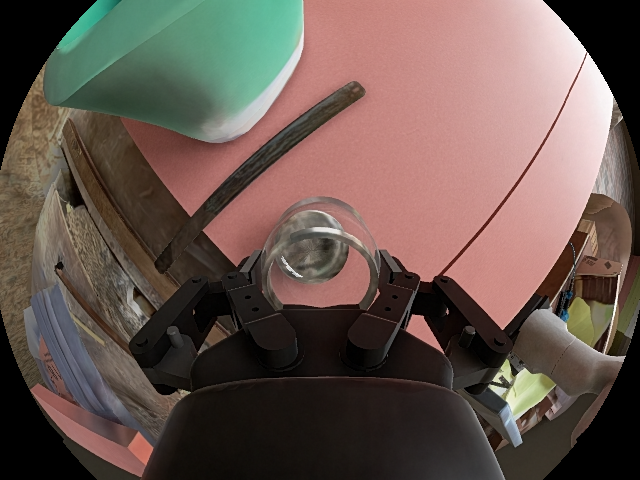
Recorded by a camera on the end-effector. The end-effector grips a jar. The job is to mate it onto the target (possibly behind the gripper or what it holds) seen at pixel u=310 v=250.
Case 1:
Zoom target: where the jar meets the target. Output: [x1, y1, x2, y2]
[240, 140, 380, 280]
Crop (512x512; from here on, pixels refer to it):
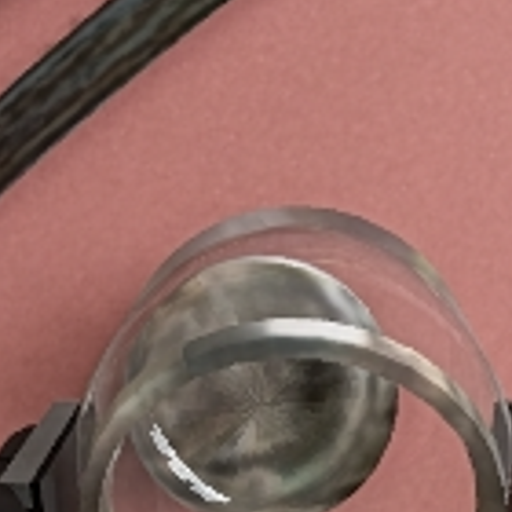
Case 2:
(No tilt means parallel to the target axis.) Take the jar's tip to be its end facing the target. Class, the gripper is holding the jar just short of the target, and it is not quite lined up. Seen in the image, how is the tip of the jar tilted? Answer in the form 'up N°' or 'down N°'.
up 11°
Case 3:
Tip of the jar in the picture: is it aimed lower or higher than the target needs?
higher
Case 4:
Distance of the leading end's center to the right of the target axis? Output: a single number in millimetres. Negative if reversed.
+9
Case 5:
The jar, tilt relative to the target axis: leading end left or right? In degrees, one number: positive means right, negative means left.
+2
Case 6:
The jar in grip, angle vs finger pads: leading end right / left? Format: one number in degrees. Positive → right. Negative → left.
+1
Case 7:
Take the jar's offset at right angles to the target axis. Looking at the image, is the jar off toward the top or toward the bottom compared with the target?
It's off toward the top of the image.
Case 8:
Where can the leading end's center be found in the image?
(296, 374)
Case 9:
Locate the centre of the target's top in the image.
(259, 404)
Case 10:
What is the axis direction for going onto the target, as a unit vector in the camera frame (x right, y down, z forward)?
[-0.02, -0.20, 0.98]
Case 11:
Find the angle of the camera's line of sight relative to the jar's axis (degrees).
23°
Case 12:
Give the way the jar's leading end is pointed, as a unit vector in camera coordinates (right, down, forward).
[0.01, -0.38, 0.92]
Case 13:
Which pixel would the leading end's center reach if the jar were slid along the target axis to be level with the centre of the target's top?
(294, 357)
